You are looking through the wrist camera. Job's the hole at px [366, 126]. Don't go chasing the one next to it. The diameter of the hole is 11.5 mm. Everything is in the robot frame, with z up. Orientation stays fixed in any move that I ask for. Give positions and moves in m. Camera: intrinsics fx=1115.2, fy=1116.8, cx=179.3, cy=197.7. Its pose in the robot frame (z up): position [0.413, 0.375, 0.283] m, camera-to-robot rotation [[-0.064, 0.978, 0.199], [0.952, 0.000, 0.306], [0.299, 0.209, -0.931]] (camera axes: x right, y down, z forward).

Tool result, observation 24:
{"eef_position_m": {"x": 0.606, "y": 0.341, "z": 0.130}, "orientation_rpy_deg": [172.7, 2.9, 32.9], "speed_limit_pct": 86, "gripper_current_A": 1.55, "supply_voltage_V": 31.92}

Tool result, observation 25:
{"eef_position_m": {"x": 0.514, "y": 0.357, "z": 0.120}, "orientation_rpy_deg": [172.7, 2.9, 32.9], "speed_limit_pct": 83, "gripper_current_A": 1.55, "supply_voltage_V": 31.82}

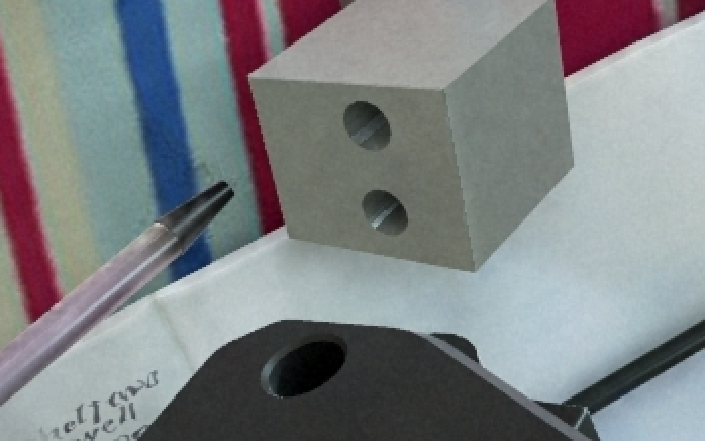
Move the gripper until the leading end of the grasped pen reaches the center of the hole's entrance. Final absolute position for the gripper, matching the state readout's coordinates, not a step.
{"x": 0.504, "y": 0.391, "z": 0.108}

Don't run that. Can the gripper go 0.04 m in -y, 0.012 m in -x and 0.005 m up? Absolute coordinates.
{"x": 0.502, "y": 0.317, "z": 0.125}
